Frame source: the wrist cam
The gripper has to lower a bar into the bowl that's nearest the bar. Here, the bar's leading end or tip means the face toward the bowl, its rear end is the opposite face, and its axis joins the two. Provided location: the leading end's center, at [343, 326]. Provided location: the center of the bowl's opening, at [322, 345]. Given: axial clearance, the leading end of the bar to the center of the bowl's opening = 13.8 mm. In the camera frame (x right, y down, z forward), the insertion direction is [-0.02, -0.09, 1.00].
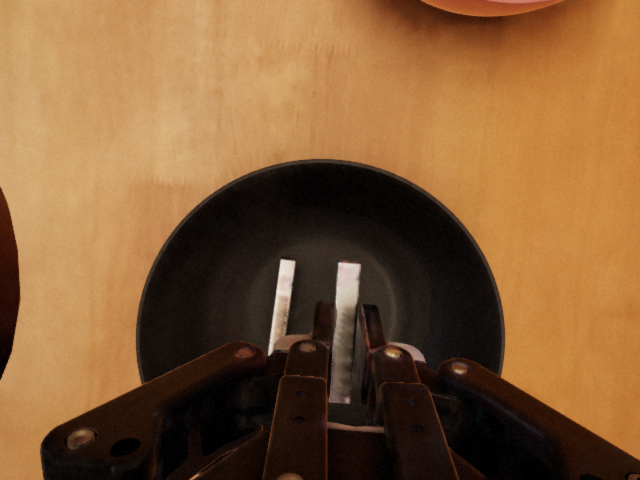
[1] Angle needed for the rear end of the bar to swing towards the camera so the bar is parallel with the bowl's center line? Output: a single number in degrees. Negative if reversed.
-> -4.2
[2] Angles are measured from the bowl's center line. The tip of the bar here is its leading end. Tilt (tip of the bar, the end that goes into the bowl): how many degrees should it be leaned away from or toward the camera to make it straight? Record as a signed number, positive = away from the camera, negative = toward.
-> -4.2°
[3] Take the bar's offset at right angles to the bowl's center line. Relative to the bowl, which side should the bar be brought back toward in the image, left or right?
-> Left
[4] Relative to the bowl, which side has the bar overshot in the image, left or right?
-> Right
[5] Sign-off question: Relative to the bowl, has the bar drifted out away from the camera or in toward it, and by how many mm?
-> In toward the camera, 11 mm
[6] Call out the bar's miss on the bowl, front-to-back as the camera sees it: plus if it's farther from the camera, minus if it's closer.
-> -11 mm
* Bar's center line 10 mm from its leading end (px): [344, 331]
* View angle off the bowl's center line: 18.1°
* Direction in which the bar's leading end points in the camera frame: [0.01, -0.02, 1.00]
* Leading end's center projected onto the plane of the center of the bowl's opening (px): [341, 318]
